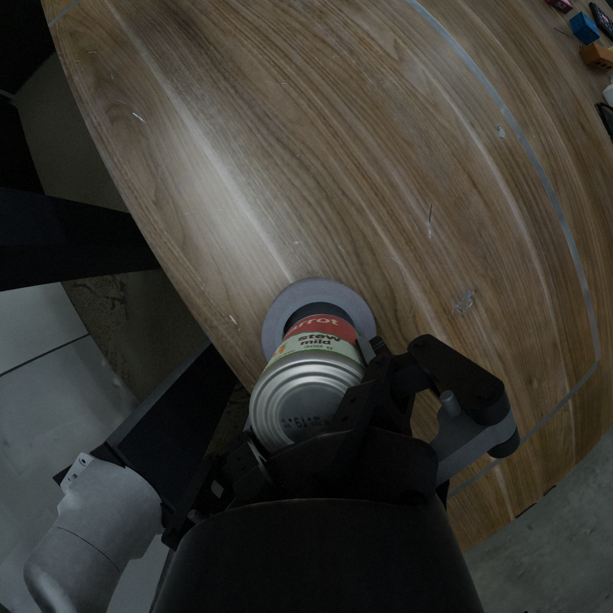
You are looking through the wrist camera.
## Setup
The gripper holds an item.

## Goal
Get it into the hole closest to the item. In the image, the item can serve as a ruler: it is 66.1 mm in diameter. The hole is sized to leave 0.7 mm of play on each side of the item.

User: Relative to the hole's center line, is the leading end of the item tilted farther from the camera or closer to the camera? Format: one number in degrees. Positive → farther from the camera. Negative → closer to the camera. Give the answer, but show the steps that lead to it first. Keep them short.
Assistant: Leading end at (322, 354)
50 mm back along its center line: (319, 379)
If it were straight, that would be at (329, 379)
The difference has a component of 2.9 px closer to the camera
At about 1.46 px/mm, that's 2.9 / 1.46 = 2.0 mm
Its tail end leans asin(2.0 / 50) = 2° that way, so its leading end points farther from the camera
Answer: 2

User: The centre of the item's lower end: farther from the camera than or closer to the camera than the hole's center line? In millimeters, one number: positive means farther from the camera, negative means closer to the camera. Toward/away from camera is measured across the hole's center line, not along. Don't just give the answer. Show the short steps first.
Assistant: Leading end at (322, 354), hole at (319, 339)
Gap along the axis ≈ 36.2 mm
Pushed straight in, it lands at (319, 342)
Its miss has a component of 2.6 px farther from the camera
Scale that way ≈ 1.07 px/mm
Offset = 2.6 / 1.07 = 2.4 mm
Answer: 2.4

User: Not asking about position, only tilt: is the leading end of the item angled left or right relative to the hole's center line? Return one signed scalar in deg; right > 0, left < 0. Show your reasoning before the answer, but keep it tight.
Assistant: Leading end at (322, 354)
50 mm back along its center line: (319, 379)
If it were straight, that would be at (329, 379)
The difference has a component of 8.8 px left
At about 1.6 px/mm, that's 8.8 / 1.6 = 5.5 mm
Its tail end leans asin(5.5 / 50) = 6° that way, so its leading end points right
Answer: 6
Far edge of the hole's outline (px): (329, 372)
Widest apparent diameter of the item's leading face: 84 px
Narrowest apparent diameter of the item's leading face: 79 px
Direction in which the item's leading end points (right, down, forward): [0.08, -0.15, 0.99]
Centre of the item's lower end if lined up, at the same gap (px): (323, 351)
